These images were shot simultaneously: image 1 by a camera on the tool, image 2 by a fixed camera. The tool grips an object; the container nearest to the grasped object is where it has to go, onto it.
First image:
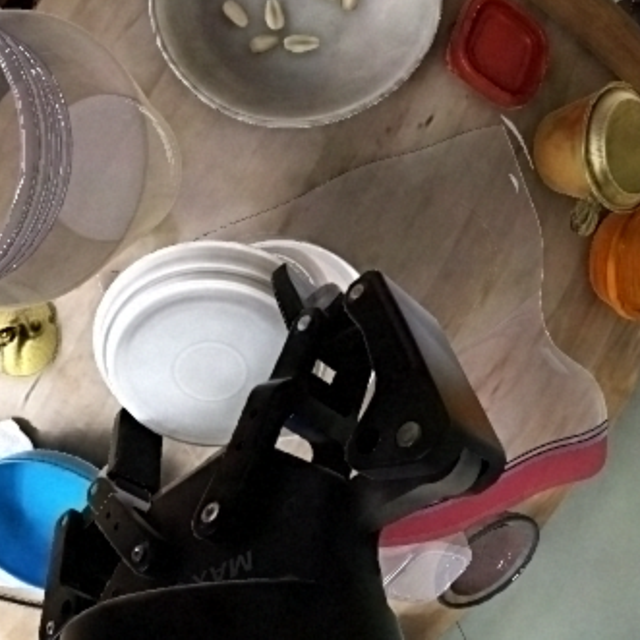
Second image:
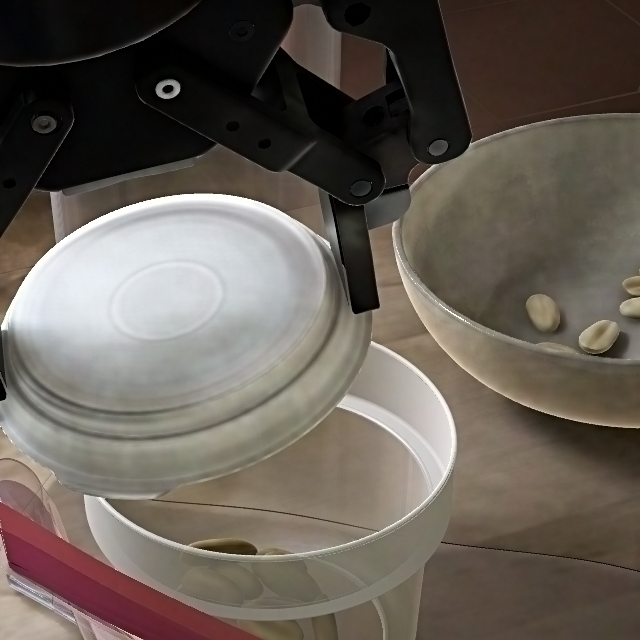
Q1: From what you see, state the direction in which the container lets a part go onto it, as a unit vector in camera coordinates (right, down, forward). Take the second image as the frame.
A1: [0.00, 0.83, 0.56]

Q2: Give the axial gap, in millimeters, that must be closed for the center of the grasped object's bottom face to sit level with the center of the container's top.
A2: 11.9 mm

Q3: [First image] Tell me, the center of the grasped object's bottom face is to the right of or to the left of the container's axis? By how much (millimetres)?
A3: left, 27.7 mm

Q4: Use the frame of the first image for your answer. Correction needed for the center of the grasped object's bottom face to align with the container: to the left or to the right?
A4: right

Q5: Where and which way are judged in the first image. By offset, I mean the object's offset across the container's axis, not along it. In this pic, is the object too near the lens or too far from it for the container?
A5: Too near

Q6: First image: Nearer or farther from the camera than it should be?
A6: nearer

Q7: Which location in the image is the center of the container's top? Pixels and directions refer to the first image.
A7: (279, 347)

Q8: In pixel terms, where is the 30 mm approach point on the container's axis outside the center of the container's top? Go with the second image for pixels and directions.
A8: (263, 327)

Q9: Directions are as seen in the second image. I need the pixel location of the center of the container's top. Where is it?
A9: (265, 429)

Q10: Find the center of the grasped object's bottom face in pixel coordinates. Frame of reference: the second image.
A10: (177, 347)

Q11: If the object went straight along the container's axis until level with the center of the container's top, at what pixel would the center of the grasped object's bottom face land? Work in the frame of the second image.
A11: (179, 386)

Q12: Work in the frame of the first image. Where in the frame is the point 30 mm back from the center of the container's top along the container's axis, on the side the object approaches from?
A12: (289, 373)

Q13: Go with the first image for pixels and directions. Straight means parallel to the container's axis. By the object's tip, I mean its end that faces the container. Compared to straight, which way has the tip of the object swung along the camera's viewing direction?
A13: Toward the camera

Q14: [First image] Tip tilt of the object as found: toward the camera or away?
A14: As found, the tip is tilted 12° toward the camera.

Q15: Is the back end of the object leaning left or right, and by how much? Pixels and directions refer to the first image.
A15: Left, 4°

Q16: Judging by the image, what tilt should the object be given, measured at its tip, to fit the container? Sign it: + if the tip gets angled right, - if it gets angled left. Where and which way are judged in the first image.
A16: -4°

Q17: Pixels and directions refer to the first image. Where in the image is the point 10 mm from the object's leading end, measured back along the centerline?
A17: (212, 368)

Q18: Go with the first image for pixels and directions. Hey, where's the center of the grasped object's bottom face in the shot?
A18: (213, 354)

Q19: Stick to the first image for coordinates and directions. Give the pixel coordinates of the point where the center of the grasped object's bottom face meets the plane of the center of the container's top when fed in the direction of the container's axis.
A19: (213, 345)

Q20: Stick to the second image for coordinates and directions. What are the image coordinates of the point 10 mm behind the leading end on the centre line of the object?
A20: (168, 317)
